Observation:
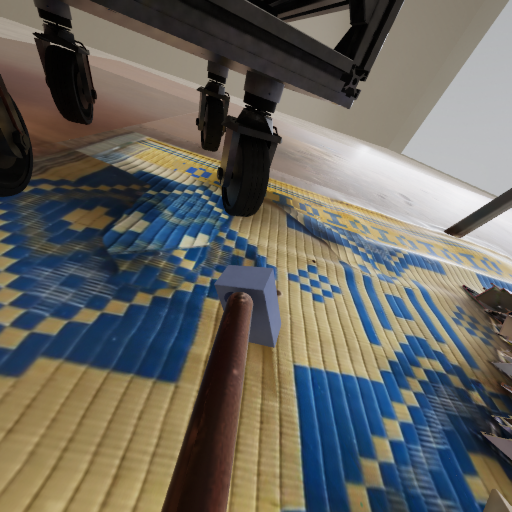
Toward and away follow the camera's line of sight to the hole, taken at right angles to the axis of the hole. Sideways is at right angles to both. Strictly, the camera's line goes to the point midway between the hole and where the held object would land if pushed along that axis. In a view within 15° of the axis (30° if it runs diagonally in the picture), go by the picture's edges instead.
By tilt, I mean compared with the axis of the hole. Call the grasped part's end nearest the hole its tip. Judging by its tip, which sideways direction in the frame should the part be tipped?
Right
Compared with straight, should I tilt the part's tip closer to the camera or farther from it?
Closer to the camera.
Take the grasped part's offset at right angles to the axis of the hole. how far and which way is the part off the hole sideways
3.2 mm right
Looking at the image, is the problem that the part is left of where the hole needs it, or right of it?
It's right of it.
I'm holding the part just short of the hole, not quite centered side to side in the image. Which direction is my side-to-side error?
Rightward.
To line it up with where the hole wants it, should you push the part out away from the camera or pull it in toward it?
Push out
